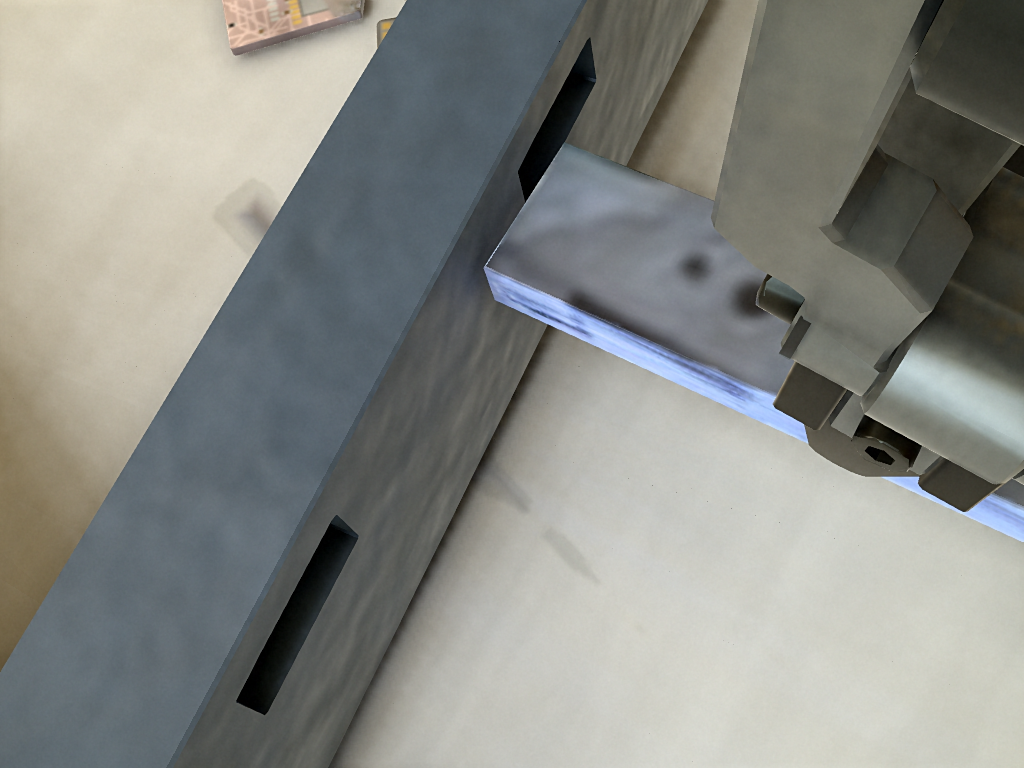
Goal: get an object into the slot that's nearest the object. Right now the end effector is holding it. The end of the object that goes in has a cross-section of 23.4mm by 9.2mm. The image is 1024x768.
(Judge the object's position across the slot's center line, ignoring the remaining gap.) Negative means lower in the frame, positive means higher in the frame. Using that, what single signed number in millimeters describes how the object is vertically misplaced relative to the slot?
-14.1 mm
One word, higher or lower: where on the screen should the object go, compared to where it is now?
higher
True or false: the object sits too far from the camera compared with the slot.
False
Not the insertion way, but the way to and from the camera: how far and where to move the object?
6.9 mm farther from the camera
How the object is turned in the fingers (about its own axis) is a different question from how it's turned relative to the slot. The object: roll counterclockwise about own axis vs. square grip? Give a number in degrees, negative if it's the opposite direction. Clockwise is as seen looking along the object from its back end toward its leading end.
-1
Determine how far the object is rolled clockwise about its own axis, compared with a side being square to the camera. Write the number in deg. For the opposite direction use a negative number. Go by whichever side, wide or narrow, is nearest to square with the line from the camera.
28
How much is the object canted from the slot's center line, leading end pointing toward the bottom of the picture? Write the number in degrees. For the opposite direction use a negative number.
-3
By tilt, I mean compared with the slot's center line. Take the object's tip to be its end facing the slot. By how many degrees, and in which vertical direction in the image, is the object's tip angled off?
3° up
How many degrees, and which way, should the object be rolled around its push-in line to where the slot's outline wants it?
2° counterclockwise.
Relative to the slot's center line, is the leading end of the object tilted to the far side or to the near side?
Far side
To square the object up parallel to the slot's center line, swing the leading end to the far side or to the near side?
Near side
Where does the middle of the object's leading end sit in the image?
(528, 219)
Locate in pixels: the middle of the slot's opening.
(559, 123)
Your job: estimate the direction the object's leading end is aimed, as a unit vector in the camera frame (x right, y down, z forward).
[-0.84, -0.39, 0.38]
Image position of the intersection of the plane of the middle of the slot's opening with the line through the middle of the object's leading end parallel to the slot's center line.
(514, 214)
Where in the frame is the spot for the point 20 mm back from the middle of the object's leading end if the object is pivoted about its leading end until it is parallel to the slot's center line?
(661, 262)
